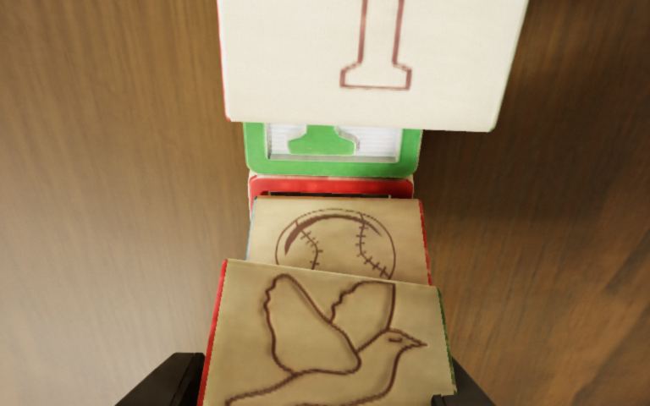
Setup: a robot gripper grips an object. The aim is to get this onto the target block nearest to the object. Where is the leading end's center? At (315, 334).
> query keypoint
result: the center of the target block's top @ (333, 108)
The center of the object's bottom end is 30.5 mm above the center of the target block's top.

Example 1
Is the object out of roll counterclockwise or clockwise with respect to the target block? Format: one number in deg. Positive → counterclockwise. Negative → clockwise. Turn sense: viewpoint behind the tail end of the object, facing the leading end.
-9

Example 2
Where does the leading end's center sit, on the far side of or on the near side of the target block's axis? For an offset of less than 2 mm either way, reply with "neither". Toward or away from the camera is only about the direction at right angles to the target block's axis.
Far side

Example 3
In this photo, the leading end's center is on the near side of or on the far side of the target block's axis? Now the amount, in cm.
1.96 cm to the far side

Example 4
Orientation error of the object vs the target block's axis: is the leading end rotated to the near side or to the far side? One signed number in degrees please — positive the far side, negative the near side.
5

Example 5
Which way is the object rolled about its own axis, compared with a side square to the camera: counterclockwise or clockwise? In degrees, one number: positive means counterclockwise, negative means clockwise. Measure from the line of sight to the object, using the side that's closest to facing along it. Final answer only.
-9
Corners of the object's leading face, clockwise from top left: (224, 251), (439, 280), (390, 403), (208, 382)
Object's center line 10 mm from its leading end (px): (314, 390)
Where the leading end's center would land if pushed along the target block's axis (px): (319, 195)
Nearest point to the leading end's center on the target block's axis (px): (332, 247)
